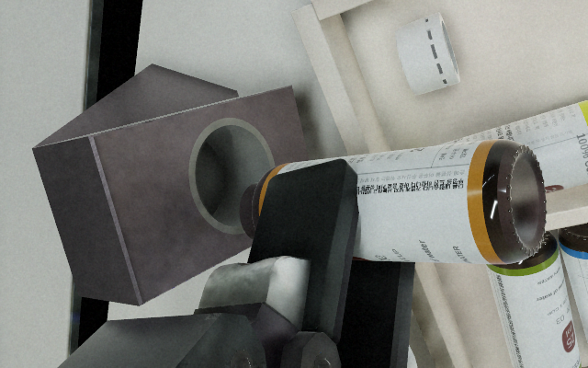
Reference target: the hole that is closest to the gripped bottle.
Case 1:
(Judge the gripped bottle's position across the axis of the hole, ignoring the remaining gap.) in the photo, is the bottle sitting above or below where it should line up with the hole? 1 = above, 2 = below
2

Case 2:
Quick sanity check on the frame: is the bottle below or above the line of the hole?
Below

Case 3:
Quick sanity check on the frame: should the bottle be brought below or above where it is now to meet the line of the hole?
Above
